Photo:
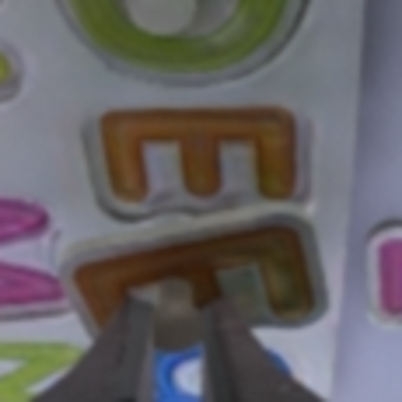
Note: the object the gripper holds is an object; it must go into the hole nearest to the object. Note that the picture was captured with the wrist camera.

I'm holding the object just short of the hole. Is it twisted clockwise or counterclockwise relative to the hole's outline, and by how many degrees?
Counterclockwise, 9.0 degrees.
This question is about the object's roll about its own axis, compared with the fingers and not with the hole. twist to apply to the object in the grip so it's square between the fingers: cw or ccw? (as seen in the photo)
cw
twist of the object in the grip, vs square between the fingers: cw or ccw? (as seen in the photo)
ccw
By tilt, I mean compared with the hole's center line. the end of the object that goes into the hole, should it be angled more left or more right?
right
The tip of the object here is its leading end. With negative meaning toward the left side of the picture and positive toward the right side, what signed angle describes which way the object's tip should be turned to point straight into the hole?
+5.9°
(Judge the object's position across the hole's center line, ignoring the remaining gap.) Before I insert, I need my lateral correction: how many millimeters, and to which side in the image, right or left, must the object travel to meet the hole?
1.9 mm, left
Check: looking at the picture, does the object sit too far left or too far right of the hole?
Too far right
